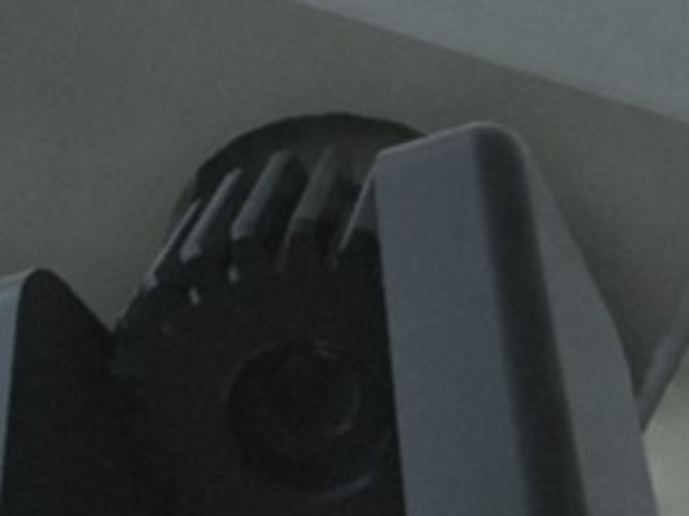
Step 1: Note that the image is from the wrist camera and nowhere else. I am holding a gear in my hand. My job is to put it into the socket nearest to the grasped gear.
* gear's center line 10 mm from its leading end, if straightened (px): (306, 418)
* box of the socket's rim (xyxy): [162, 113, 540, 453]
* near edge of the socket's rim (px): (405, 125)
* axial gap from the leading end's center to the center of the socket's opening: 6 mm
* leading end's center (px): (341, 321)
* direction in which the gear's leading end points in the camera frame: [0.18, -0.29, 0.94]
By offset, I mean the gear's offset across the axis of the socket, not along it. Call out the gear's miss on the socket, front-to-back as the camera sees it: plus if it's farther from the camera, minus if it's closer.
-2 mm
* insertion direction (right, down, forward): [0.20, -0.37, 0.91]
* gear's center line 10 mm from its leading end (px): (312, 404)
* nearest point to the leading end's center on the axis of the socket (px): (328, 342)
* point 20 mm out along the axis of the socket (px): (278, 484)
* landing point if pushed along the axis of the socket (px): (358, 271)
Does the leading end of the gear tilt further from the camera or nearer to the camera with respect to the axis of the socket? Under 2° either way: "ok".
further
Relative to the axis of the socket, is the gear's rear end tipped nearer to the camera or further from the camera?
nearer
